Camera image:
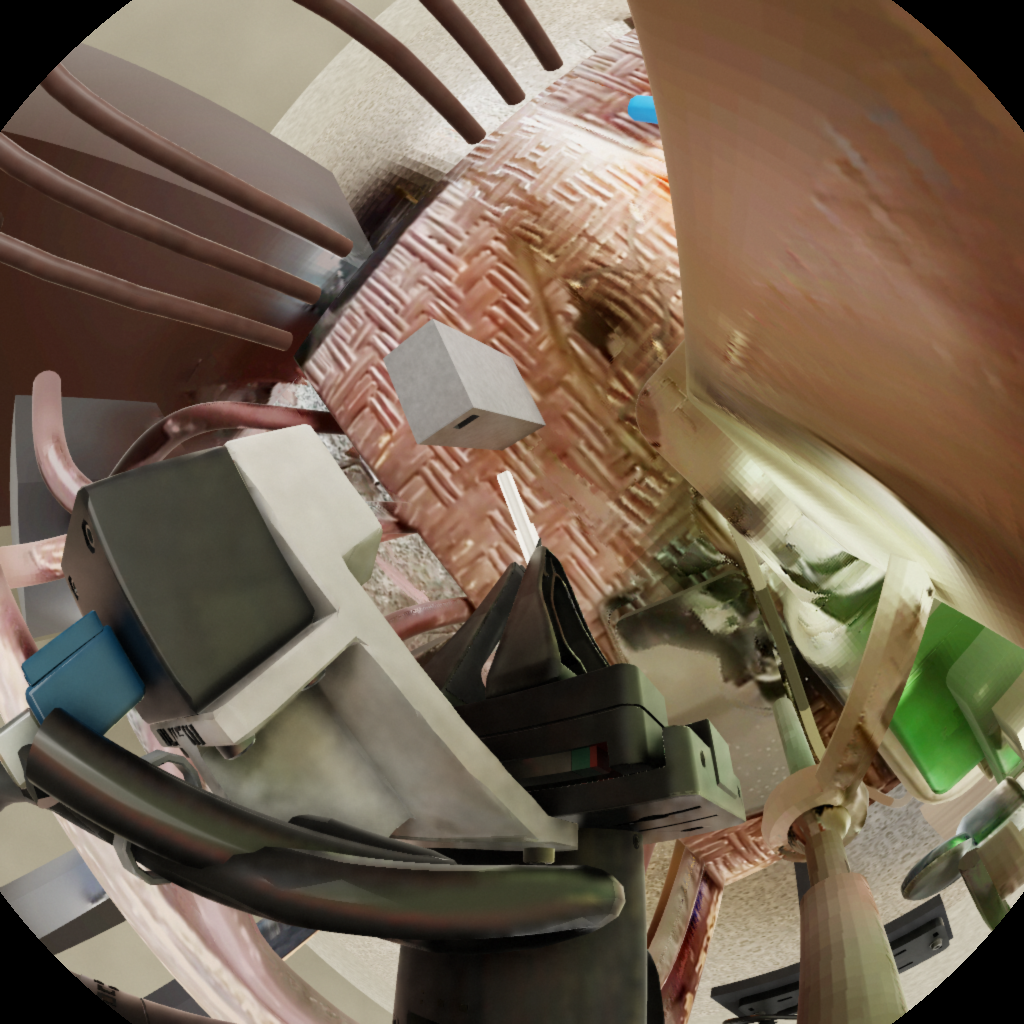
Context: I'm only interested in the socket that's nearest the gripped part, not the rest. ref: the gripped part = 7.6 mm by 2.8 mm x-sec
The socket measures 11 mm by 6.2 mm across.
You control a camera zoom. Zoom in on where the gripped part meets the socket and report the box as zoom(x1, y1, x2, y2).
zoom(410, 370, 610, 570)
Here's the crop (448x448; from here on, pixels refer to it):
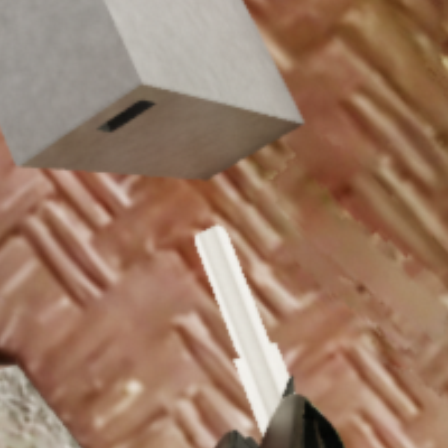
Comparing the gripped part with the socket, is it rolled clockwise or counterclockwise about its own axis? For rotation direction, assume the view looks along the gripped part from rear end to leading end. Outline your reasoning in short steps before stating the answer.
Across its leading end, its midline runs from (195, 237) to (222, 225)
Matched to the socket, that would run from (196, 238) to (220, 224)
So it's rolled about 11° clockwise
Answer: Clockwise
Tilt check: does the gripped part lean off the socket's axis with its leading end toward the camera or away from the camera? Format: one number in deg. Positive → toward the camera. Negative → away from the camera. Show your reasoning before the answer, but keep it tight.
If it were straight, the gripped part would be seen about 79° from end-on
It's seen about 71° from end-on
Its rear end leans 79 - 71 = 8° toward the camera, so its leading end points away from the camera
Answer: -8
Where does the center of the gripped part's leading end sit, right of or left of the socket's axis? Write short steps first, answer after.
Leading end at (208, 231), socket at (125, 116)
Gap along the axis ≈ 25.3 mm
Pushed straight in, it lands at (153, 111)
Its miss has a component of 27.2 px right
Scale that way ≈ 5.39 px/mm
Offset = 27.2 / 5.39 = 5.0 mm
Answer: Right
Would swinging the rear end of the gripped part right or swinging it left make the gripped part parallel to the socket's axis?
Right
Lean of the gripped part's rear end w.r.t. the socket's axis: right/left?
Left
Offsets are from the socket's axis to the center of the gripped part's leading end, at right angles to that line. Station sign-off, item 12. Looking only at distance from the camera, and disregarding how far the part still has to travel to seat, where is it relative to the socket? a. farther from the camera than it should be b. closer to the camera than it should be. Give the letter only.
a
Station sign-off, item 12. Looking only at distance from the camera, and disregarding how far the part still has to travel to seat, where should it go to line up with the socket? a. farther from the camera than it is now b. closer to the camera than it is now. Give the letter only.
b
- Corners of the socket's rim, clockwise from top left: (94, 129), (140, 99), (157, 103), (112, 132)
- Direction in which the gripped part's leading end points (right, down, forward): [-0.35, -0.91, 0.23]
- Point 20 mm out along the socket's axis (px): (169, 212)
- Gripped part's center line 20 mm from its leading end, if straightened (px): (254, 331)
